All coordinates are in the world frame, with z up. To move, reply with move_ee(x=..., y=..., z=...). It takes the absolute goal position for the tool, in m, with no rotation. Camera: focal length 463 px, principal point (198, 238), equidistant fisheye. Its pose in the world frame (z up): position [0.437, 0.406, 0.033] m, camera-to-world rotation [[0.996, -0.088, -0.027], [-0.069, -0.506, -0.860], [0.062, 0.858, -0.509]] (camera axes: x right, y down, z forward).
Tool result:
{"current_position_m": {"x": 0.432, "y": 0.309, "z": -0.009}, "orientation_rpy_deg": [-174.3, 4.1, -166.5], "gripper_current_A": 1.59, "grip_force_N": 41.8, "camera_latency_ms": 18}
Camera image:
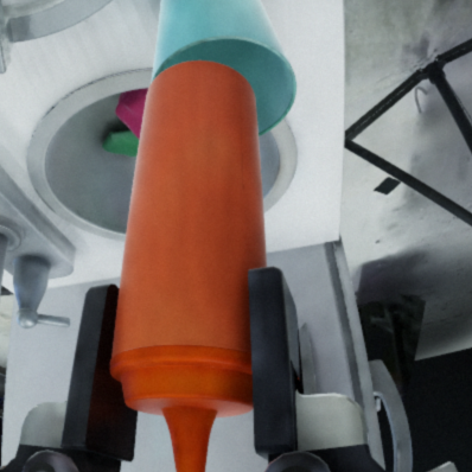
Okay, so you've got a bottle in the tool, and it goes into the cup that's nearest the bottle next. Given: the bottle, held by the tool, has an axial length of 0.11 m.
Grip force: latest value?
41.8 N
